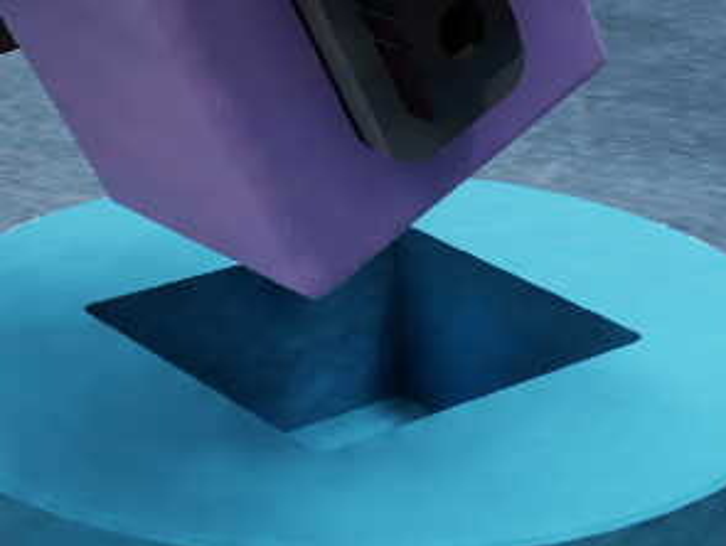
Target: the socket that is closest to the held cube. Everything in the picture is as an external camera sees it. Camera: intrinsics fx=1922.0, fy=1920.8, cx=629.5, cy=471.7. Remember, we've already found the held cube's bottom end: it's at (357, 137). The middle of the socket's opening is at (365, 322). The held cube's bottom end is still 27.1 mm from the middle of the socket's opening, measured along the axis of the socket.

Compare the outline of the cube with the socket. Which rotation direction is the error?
Clockwise

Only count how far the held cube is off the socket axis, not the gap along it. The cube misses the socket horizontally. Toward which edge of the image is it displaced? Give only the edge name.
left

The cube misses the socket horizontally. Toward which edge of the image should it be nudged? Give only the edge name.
right

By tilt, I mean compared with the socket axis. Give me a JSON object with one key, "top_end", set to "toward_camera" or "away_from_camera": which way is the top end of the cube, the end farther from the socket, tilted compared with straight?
{"top_end": "toward_camera"}

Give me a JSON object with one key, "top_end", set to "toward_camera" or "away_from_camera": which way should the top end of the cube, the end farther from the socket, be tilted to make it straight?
{"top_end": "away_from_camera"}

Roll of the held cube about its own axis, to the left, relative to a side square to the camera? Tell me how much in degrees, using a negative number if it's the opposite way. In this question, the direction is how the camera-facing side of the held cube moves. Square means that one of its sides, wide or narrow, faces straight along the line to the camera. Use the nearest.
-25.2

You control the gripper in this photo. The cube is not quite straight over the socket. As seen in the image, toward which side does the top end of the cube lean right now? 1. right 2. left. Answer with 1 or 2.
2
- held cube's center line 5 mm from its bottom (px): (342, 107)
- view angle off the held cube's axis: 61.2 deg
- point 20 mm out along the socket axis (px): (366, 187)
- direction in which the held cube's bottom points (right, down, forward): [0.30, 0.69, 0.66]
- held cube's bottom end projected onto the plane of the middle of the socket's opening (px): (356, 323)
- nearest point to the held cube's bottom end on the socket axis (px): (366, 136)
